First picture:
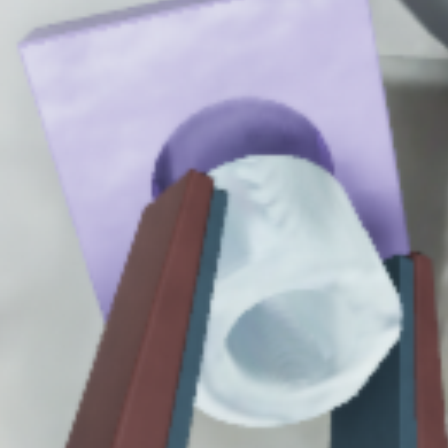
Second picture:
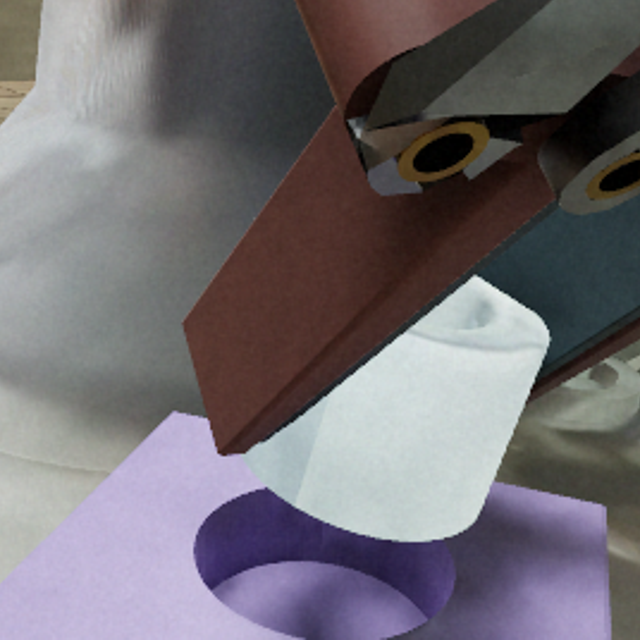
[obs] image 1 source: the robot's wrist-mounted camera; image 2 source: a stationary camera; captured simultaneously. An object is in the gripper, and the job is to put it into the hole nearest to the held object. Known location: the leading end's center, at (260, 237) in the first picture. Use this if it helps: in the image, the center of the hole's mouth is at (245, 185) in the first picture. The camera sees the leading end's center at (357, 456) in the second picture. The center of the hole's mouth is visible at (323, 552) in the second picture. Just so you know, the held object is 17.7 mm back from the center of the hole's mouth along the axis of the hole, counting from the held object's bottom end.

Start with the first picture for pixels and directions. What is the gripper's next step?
Swing the object's rear end 11° toward the camera, pivoting on its leading end. Move the object 3.7 mm toward the camera. Then guide it straight in.
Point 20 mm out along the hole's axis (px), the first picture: (256, 226)
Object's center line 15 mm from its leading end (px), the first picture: (275, 290)
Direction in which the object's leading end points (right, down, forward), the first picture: [-0.23, -0.41, 0.88]
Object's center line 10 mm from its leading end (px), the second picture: (377, 399)
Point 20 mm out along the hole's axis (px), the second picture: (334, 438)
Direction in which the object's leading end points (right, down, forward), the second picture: [-0.24, 0.90, 0.37]
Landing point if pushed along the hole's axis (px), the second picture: (346, 557)
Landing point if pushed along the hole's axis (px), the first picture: (250, 200)

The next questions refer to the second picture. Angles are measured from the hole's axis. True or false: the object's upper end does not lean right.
false

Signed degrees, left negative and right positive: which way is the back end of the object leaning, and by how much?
+11°

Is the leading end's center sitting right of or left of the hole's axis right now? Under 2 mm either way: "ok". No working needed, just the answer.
Right

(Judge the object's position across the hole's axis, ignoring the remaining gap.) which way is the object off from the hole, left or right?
right
